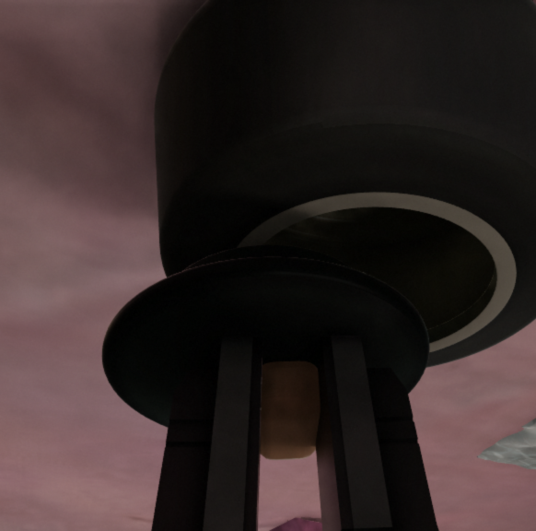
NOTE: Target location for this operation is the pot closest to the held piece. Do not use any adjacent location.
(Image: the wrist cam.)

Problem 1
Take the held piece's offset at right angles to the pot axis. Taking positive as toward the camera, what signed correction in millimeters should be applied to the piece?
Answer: +1.3 mm
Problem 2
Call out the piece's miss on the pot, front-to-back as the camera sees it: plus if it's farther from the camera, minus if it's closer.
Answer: +1.3 mm
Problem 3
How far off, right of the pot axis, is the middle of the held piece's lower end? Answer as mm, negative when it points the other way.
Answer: -20.1
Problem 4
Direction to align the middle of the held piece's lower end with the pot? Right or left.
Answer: right
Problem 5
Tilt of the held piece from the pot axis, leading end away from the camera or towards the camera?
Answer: away
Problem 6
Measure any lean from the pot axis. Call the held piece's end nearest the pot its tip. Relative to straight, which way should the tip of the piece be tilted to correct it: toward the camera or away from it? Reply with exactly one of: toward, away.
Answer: toward
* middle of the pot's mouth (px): (369, 291)
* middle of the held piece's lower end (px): (268, 314)
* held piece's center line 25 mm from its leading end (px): (270, 429)
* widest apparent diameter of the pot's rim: 255 px
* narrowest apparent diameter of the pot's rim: 146 px
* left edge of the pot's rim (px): (243, 290)
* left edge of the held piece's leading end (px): (161, 319)
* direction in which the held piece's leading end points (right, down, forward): [-0.07, -0.77, 0.64]
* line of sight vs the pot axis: 55°
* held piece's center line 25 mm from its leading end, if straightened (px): (261, 433)
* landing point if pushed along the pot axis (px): (270, 294)
